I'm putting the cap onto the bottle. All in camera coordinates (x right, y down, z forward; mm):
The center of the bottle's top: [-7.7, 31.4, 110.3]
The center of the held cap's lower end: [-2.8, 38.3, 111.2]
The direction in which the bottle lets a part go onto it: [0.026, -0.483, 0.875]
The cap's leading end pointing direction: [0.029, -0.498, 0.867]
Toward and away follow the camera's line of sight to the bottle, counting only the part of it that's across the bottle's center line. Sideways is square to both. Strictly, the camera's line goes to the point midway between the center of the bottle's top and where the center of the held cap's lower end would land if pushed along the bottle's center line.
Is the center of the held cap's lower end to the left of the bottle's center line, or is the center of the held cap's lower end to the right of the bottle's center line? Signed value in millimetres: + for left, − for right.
-5.6

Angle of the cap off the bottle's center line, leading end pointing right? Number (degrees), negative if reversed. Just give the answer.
0.1

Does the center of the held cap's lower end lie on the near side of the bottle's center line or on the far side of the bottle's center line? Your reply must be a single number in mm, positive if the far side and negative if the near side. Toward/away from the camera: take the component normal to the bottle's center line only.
6.0

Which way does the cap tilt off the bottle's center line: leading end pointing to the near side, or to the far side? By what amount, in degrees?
near side, 1.0°
